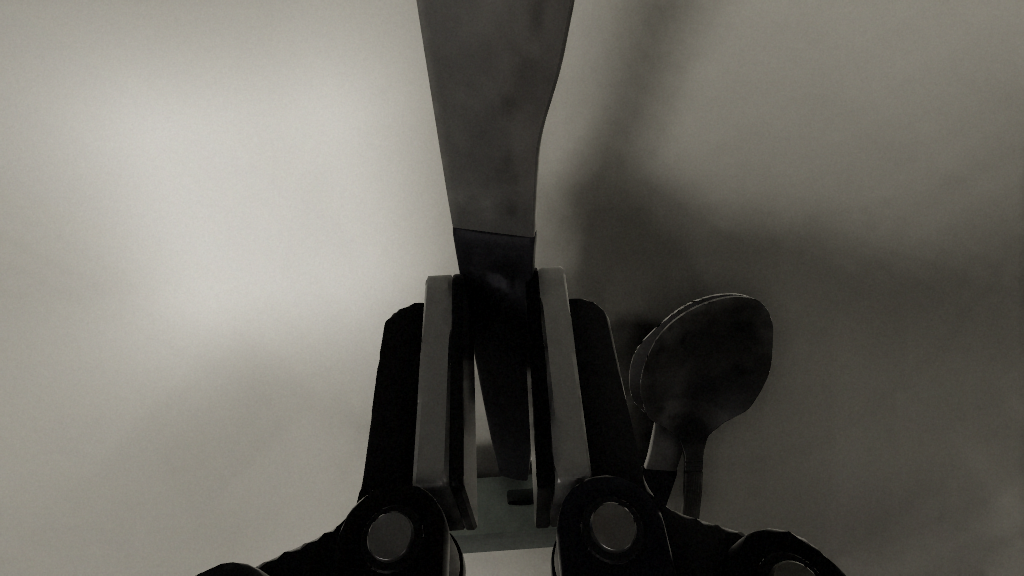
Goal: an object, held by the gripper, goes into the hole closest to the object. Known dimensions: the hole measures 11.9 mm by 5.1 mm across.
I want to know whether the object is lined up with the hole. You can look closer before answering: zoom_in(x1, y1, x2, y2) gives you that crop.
zoom_in(480, 420, 580, 520)
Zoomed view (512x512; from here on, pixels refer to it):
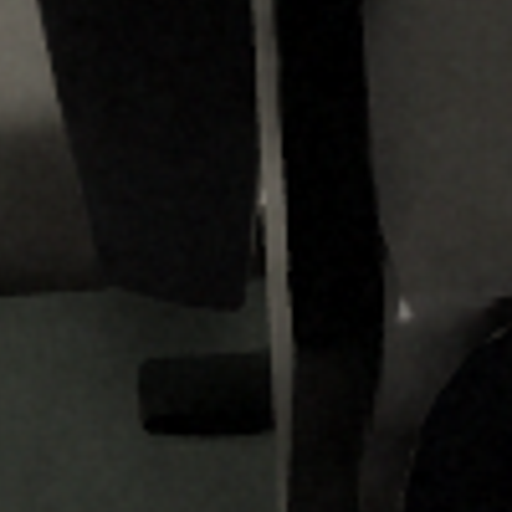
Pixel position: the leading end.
(175, 282)
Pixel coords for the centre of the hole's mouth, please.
(230, 394)
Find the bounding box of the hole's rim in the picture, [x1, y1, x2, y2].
[136, 348, 324, 437]
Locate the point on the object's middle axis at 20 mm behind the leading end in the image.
(167, 168)
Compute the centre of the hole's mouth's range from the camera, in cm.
17.0 cm
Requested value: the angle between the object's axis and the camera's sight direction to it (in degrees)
18.5
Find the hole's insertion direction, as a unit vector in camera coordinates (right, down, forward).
[0.03, 0.64, 0.77]
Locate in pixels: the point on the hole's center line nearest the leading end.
(230, 390)
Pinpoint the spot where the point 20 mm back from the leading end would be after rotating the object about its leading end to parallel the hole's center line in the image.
(168, 170)
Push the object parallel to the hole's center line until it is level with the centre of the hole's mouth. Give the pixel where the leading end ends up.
(176, 287)
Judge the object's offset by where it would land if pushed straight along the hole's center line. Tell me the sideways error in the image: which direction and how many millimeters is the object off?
Left, 3.2 mm
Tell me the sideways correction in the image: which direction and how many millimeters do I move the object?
Right, 3.2 mm
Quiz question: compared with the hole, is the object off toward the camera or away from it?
Away from it
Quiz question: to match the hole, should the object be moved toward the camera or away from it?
Toward it
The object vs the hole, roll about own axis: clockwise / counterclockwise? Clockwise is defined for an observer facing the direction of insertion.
clockwise
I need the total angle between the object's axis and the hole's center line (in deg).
0.3
